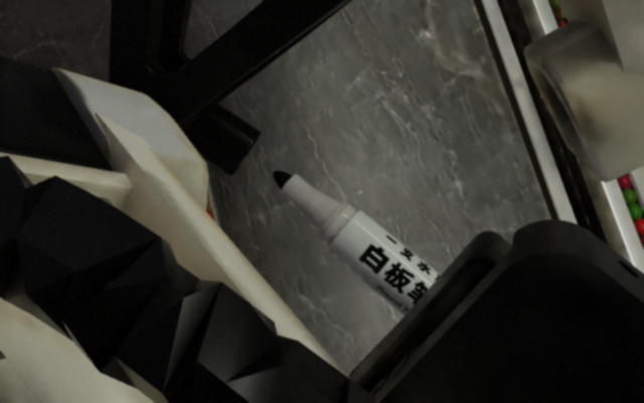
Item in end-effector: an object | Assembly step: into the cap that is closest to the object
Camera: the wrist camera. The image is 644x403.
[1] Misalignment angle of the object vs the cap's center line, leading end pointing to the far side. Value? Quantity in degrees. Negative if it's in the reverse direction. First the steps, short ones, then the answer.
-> If it were straight, the object would be seen about 91° from end-on
It's seen about 79° from end-on
Its rear end leans 91 - 79 = 12° to the near side, so its leading end points to the far side
Final answer: 12
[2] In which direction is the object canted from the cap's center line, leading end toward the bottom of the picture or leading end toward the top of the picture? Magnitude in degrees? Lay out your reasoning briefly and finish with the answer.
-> Leading end at (273, 171)
30 mm back along its center line: (362, 245)
If it were straight, that would be at (367, 234)
The difference has a component of 11.9 px toward the bottom of the picture
At about 3.82 px/mm, that's 11.9 / 3.82 = 3.1 mm
Its rear end leans asin(3.1 / 30) = 6° that way, so its leading end points toward the top of the picture
Final answer: up, 6°
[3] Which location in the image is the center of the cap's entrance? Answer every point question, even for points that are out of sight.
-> (246, 155)
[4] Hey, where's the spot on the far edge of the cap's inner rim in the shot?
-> (246, 155)
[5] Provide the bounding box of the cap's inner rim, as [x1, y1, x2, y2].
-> [233, 135, 259, 174]
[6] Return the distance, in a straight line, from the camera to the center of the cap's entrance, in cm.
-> 16.3 cm
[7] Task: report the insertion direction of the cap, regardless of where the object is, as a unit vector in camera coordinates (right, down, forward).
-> [-0.83, -0.55, -0.11]
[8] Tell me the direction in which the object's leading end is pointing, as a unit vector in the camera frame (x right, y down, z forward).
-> [-0.77, -0.63, 0.11]
